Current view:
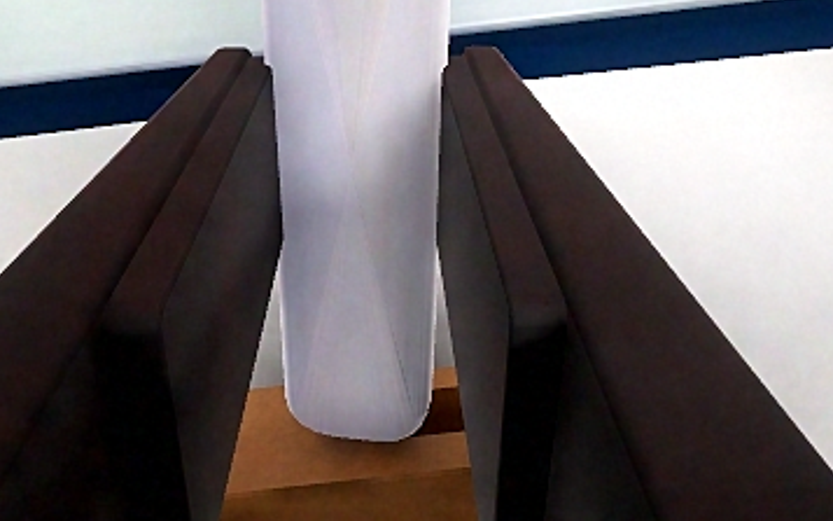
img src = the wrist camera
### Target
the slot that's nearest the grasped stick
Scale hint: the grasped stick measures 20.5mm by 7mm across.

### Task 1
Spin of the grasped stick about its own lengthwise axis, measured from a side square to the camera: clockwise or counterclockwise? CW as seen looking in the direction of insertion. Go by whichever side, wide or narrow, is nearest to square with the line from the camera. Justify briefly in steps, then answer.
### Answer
Across its leading end, its midline runs from (308, 419) to (409, 429)
Square to the camera, that would run from (306, 427) to (409, 421)
So it's rolled about 10° clockwise
Final answer: clockwise

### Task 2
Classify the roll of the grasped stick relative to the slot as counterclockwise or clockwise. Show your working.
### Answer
Across its leading end, its midline runs from (308, 419) to (409, 429)
Matched to the slot, that would run from (307, 424) to (410, 424)
So it's rolled about 7° clockwise
Final answer: clockwise

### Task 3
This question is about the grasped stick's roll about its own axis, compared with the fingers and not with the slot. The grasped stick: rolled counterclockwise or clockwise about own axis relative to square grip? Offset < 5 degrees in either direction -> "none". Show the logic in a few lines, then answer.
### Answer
Across its leading end, its midline runs from (308, 419) to (409, 429)
Square in the fingers, that would run from (307, 425) to (409, 423)
So it's rolled about 8° clockwise
Final answer: clockwise

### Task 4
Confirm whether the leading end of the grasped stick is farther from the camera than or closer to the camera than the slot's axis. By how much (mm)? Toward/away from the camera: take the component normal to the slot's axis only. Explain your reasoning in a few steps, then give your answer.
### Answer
Leading end at (358, 424), slot at (460, 407)
Gap along the axis ≈ 1.1 mm
Pushed straight in, it lands at (359, 431)
Its miss has a component of 7.8 px closer to the camera
Scale that way ≈ 5.1 px/mm
Offset = 7.8 / 5.1 = 1.5 mm
Final answer: closer, 1.5 mm

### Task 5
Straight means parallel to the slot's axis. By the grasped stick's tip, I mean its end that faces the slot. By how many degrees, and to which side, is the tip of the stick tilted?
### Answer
7° to the left

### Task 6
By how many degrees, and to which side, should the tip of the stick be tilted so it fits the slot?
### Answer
7° to the right

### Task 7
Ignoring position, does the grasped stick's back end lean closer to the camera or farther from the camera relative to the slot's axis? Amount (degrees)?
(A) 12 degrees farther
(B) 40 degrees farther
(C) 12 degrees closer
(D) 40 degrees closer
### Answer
C

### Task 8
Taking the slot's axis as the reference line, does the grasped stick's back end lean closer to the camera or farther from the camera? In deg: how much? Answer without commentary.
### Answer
closer, 12 degrees
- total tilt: 13 degrees
